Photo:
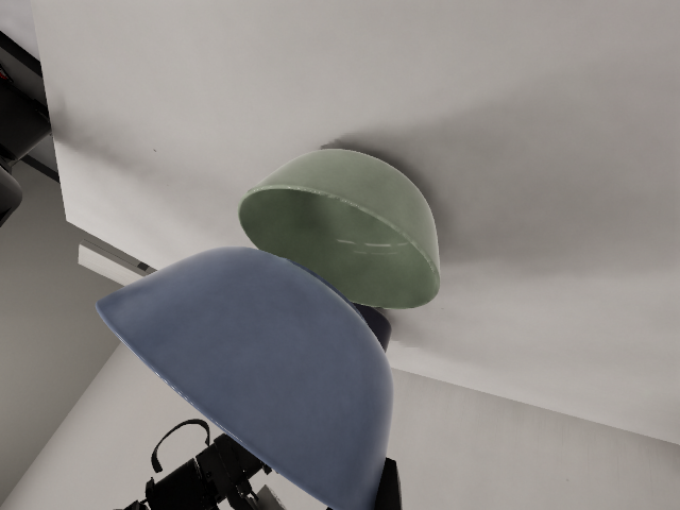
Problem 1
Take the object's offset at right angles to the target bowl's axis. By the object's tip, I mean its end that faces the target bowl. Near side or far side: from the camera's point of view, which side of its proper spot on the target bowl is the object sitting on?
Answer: Near side

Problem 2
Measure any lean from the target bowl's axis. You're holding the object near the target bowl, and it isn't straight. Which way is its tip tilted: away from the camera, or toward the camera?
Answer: away

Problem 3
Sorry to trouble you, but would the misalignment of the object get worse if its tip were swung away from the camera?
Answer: Yes

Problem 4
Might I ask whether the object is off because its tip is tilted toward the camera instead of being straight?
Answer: No

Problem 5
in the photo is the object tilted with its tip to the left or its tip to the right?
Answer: right

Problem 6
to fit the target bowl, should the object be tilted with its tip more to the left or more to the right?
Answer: left
